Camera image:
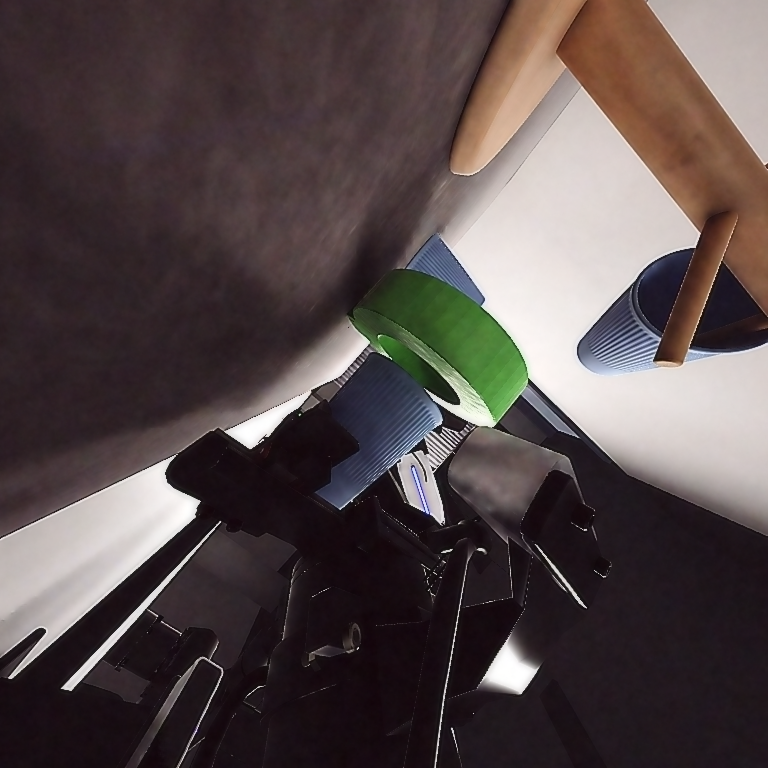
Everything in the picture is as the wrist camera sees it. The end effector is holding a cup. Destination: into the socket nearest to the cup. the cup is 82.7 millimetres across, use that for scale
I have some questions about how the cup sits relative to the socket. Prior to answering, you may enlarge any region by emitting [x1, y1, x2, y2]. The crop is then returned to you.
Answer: [340, 300, 510, 470]
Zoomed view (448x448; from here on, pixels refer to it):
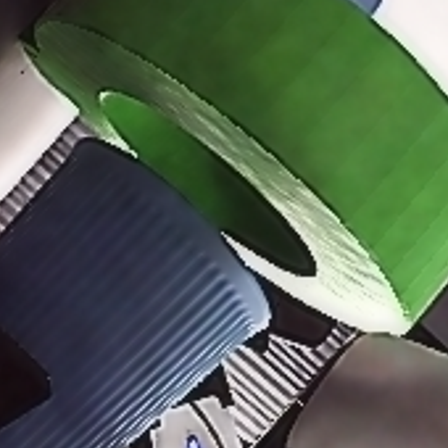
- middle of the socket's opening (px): (202, 188)
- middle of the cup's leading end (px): (167, 234)
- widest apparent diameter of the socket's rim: 280 px
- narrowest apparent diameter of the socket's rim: 58 px
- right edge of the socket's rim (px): (308, 277)
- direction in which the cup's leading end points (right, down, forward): [0.70, -0.68, 0.21]
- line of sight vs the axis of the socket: 78°
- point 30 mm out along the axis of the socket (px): (142, 258)
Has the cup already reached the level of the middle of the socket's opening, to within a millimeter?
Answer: no
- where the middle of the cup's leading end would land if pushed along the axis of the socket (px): (205, 190)
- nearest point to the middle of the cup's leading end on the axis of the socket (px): (164, 231)
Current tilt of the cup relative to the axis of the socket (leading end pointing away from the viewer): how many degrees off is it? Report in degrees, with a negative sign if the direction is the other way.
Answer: 9
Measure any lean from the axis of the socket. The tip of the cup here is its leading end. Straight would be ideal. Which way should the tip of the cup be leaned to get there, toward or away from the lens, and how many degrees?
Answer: Toward the lens, 9°
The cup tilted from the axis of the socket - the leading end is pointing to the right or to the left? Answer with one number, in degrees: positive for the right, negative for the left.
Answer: 4
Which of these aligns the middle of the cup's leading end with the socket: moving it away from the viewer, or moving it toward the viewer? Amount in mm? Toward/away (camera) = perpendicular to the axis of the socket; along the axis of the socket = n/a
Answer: Hard to tell from this view: somewhere between 15.0 mm toward and 3.0 mm away. A closer look or another angle would help.
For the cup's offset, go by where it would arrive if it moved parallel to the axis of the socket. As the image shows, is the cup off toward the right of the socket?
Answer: Yes
